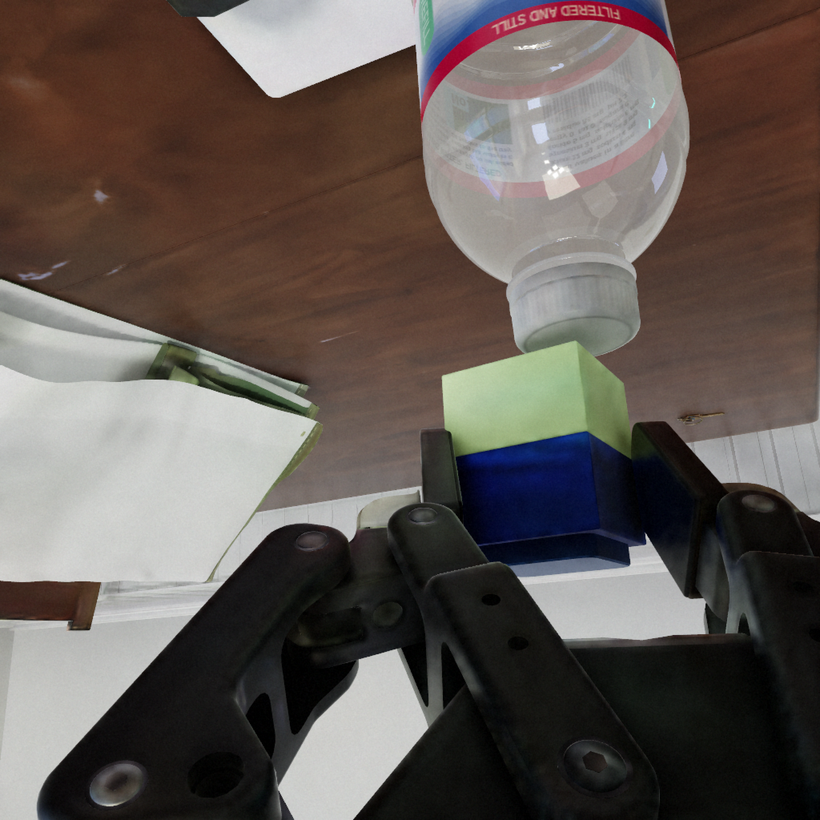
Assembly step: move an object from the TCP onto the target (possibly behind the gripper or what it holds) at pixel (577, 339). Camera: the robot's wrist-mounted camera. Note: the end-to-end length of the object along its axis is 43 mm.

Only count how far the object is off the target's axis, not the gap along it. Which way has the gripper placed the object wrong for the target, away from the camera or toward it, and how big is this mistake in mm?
Away from the camera, 5 mm.
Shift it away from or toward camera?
Toward
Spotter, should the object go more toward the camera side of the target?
Yes
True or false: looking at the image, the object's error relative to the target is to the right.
False
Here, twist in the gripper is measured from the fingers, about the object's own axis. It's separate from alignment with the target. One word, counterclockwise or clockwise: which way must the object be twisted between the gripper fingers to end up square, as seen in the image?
clockwise
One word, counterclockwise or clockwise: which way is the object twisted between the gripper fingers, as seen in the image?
counterclockwise
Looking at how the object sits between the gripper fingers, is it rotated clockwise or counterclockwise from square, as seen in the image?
Counterclockwise
